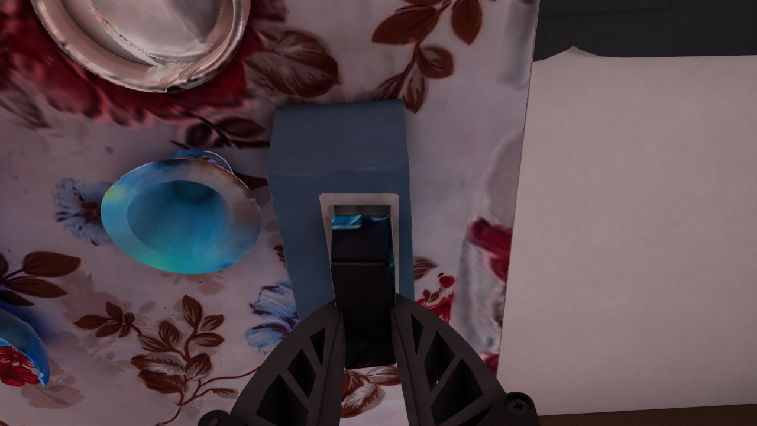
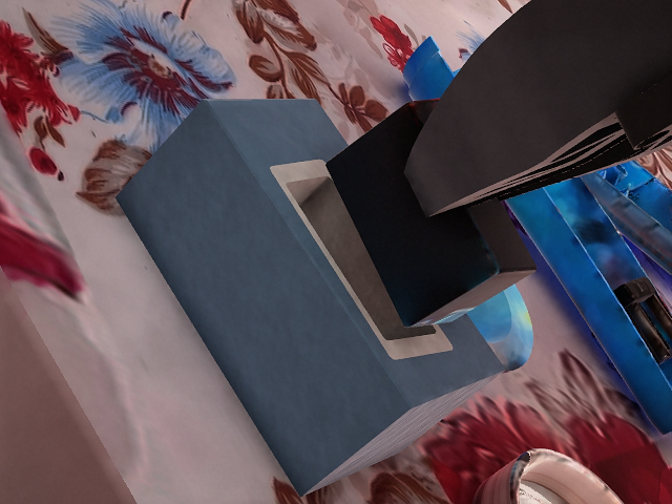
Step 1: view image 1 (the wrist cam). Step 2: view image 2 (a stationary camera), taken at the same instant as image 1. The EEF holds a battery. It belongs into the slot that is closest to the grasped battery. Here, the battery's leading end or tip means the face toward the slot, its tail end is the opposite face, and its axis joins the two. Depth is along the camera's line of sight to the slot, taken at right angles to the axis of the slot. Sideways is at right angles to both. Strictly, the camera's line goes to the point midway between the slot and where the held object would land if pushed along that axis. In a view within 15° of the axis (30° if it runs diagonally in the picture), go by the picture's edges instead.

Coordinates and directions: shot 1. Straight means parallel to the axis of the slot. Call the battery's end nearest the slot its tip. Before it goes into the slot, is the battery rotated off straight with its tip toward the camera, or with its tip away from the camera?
It's rotated with its tip away from the camera.

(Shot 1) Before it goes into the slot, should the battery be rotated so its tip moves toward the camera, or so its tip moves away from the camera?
It should be rotated so its tip moves toward the camera.

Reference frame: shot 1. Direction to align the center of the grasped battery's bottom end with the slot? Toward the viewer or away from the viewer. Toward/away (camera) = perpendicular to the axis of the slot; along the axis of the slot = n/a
away
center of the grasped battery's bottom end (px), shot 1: (366, 265)
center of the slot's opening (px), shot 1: (365, 252)
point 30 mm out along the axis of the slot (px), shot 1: (366, 321)
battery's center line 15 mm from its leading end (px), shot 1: (367, 295)
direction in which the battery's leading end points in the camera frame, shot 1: [-0.03, -0.56, 0.83]
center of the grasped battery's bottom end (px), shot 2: (383, 243)
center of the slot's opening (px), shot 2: (358, 257)
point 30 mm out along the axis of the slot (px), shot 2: (448, 174)
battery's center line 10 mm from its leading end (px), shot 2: (416, 221)
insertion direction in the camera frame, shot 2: [-0.63, 0.59, 0.50]
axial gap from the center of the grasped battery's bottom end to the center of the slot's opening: 8 mm
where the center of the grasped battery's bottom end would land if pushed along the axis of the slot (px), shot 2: (361, 263)
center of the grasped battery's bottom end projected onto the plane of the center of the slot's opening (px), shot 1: (366, 248)
